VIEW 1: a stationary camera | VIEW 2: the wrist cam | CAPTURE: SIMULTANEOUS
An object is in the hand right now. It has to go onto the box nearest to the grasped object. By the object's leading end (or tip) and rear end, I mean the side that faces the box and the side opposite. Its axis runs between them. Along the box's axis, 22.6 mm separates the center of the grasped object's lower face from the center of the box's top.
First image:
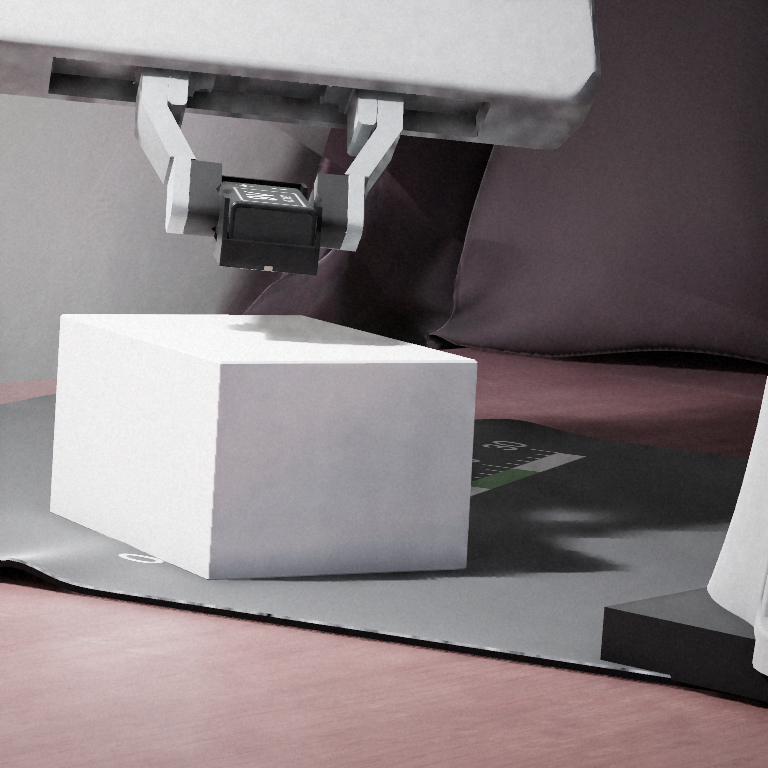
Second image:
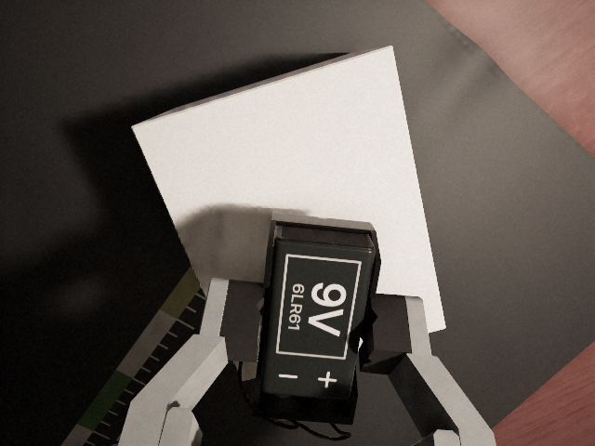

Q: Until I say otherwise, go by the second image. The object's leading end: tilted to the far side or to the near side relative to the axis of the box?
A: far side
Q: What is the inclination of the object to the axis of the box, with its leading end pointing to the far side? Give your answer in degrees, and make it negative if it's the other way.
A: +4
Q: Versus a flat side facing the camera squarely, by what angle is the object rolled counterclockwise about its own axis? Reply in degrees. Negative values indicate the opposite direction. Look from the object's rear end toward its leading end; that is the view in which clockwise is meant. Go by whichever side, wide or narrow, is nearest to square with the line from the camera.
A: -10
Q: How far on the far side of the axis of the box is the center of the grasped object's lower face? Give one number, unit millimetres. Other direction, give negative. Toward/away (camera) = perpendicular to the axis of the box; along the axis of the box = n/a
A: +11.1
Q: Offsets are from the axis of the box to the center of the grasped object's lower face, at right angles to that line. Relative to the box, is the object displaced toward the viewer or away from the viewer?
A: Away from the viewer
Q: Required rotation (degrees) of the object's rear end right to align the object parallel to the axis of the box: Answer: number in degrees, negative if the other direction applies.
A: +1
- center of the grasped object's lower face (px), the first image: (259, 256)
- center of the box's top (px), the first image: (263, 336)
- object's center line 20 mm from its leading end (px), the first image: (266, 191)
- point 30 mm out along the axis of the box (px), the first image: (270, 236)
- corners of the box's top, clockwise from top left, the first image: (58, 313), (302, 314), (479, 360), (219, 361)
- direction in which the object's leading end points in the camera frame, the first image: [-0.12, 0.98, 0.18]
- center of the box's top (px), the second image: (305, 239)
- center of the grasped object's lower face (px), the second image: (311, 301)
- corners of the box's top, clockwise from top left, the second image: (128, 126), (393, 43), (447, 330), (241, 383)
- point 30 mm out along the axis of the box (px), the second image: (311, 281)
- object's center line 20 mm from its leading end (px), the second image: (313, 337)
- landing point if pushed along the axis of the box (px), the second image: (307, 267)
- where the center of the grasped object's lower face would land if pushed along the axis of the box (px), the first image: (254, 331)
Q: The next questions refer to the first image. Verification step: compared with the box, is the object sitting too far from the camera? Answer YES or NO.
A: YES
